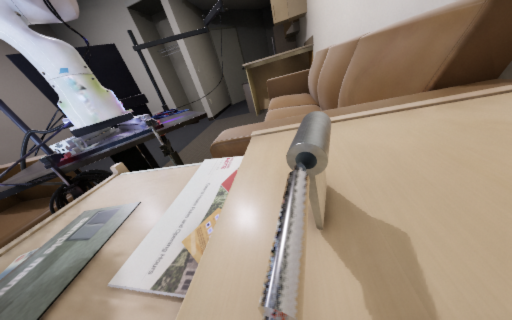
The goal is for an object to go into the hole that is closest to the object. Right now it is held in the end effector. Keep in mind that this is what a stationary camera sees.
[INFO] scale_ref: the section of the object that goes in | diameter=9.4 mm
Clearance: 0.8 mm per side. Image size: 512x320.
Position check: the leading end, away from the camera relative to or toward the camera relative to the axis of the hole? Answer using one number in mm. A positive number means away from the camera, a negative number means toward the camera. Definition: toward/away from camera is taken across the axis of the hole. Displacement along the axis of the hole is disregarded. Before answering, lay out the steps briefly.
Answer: Leading end at (300, 163), hole at (305, 160)
Gap along the axis ≈ 4.9 mm
Pushed straight in, it lands at (302, 157)
Its miss has a component of 1.7 px toward the camera
Scale that way ≈ 1.57 px/mm
Offset = 1.7 / 1.57 = 1.1 mm
Answer: -1.1
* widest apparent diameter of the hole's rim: 22 px
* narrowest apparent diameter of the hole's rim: 17 px
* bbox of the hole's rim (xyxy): [295, 151, 317, 169]
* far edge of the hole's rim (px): (303, 168)
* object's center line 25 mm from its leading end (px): (295, 201)
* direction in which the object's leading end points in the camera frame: [0.31, -0.54, 0.78]
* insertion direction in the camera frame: [0.39, -0.56, 0.73]
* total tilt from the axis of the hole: 6°
